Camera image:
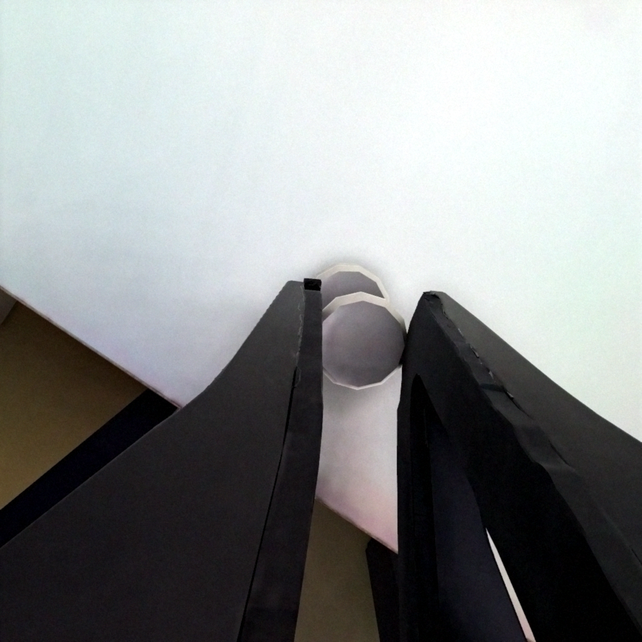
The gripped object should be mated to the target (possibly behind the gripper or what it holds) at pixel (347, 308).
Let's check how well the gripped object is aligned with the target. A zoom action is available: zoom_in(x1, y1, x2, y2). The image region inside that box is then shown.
zoom_in(250, 210, 460, 420)
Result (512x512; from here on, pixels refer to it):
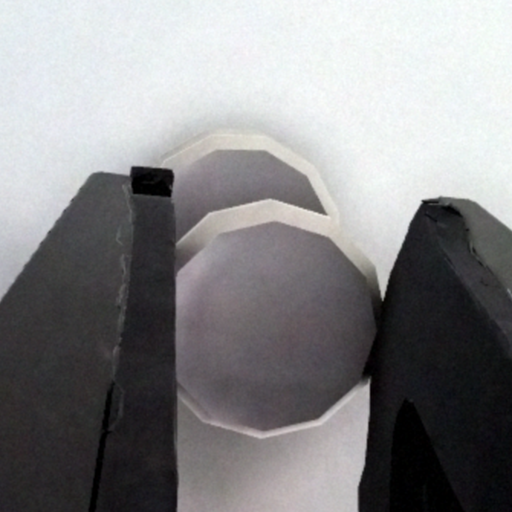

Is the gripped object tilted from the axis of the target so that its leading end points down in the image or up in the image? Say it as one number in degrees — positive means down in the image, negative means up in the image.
-2

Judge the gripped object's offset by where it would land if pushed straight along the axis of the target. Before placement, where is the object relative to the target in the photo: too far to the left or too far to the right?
It's too far to the right.

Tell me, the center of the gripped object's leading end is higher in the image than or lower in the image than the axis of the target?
lower

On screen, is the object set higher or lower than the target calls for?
lower

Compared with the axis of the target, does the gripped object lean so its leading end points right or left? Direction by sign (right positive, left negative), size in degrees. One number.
-1
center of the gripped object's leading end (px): (262, 313)
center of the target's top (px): (238, 240)
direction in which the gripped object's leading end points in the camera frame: [-0.03, -0.18, 0.98]

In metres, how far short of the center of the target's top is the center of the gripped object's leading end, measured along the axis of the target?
Unclear from nearly end-on: about 0.001 to 0.012 m. A look from the side would help.
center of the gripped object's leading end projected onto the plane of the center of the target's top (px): (253, 292)
